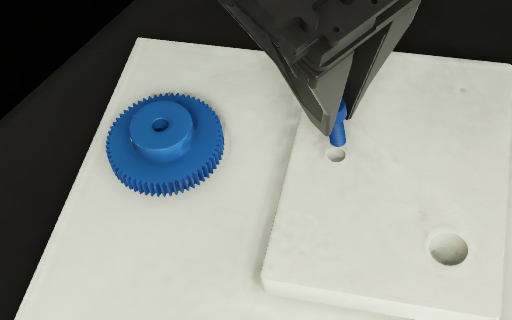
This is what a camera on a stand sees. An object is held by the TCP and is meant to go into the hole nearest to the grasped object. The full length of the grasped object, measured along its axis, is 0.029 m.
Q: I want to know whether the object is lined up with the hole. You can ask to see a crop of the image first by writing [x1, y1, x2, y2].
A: [280, 90, 380, 190]
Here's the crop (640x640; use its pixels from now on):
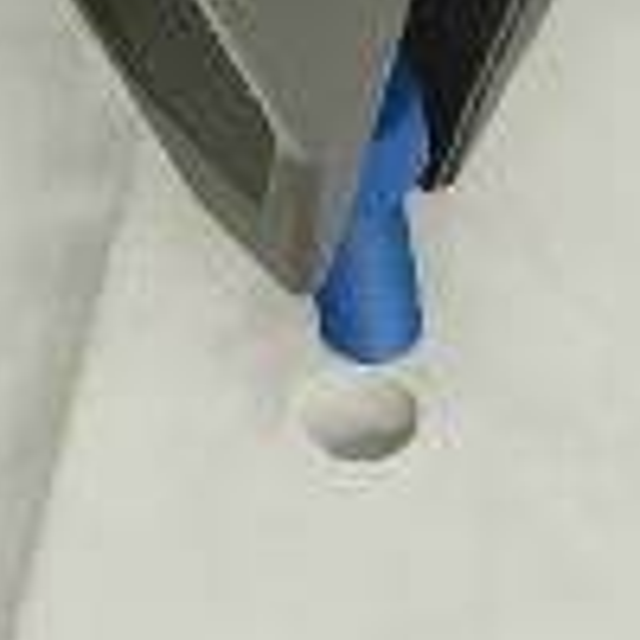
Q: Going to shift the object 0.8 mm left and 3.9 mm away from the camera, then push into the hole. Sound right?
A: No. That move goes the wrong way. Tilt the object's rear end 6° right, pivoting on its bottom. Move the object 0.8 mm left and 3.9 mm toward the camera. Then push it straight in.
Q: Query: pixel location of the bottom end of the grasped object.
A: (371, 326)
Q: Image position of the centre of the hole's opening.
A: (360, 414)
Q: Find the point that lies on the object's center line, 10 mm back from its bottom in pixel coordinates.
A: (358, 247)
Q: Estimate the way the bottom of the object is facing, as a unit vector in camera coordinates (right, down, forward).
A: [0.19, 0.59, 0.79]
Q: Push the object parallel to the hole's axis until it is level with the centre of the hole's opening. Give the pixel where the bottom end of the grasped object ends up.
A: (371, 374)
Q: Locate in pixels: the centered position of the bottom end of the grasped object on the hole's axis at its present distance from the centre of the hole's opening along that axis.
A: (360, 366)
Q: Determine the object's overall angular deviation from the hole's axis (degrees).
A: 6°
